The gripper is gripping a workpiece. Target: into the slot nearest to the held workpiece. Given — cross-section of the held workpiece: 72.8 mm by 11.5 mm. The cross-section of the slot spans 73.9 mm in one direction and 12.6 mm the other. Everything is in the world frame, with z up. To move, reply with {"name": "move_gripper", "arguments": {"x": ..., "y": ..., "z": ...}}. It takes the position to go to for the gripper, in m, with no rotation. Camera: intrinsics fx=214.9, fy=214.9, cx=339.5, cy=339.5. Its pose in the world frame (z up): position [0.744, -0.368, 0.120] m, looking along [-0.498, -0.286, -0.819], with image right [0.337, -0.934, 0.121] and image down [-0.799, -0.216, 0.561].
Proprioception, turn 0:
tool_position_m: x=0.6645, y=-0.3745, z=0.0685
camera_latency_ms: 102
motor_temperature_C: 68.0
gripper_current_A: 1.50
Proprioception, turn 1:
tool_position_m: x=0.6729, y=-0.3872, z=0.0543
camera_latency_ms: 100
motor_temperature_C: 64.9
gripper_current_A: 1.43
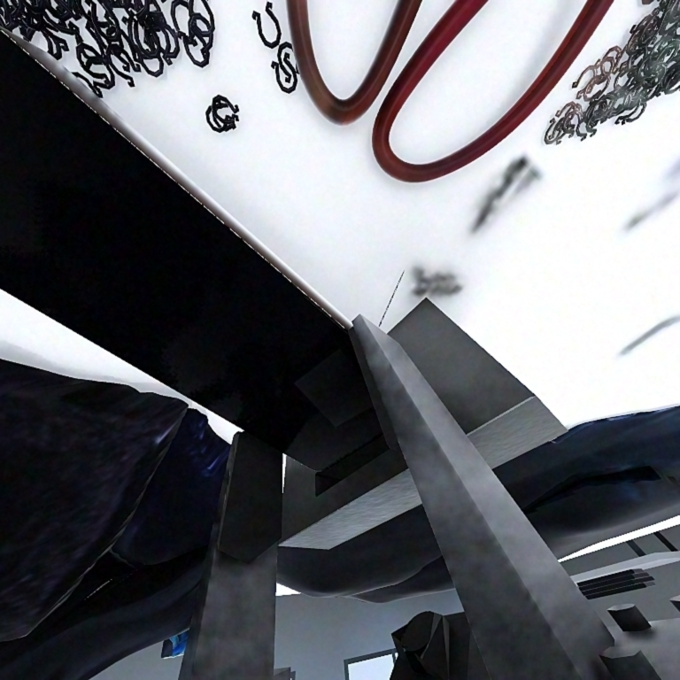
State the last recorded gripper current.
1.43 A
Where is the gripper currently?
x=0.6729, y=-0.3872, z=0.0543
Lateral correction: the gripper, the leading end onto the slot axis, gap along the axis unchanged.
{"name": "move_gripper", "arguments": {"x": 0.6599, "y": -0.3822, "z": 0.0566}}
